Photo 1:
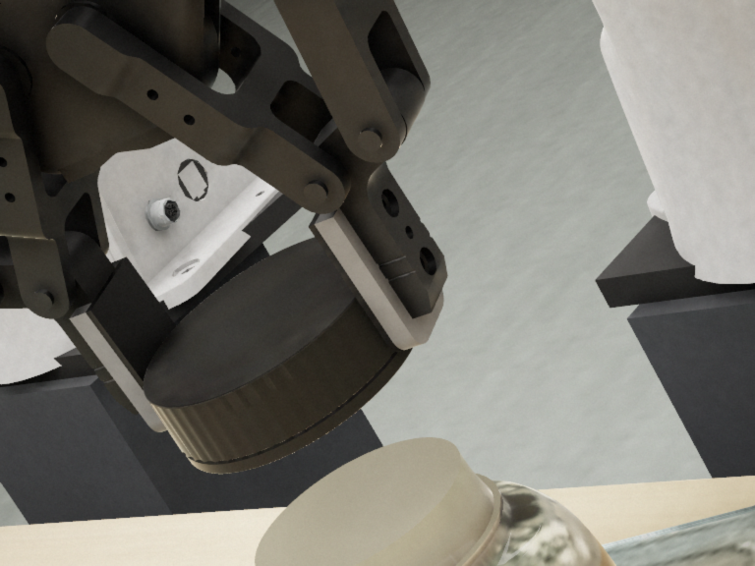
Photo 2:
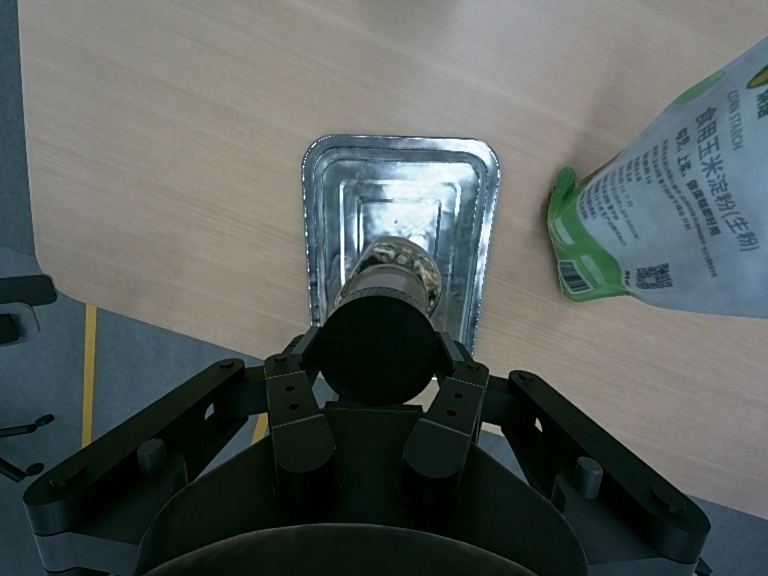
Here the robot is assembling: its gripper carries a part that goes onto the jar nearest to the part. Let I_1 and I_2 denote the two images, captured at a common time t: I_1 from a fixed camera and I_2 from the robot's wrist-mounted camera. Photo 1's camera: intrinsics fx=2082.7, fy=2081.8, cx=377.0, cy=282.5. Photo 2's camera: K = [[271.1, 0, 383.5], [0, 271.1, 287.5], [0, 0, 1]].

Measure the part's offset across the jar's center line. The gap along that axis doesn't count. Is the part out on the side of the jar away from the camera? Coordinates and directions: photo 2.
Yes
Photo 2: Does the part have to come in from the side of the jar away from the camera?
Yes
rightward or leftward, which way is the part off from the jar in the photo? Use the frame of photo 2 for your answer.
leftward
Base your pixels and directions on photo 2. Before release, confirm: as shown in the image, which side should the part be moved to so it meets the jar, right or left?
Right
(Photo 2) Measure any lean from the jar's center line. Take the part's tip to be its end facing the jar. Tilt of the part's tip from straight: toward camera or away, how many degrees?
Away, 5°
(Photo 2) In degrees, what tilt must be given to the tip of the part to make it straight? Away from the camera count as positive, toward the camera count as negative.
-5°
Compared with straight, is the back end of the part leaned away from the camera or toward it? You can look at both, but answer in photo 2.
Toward the camera
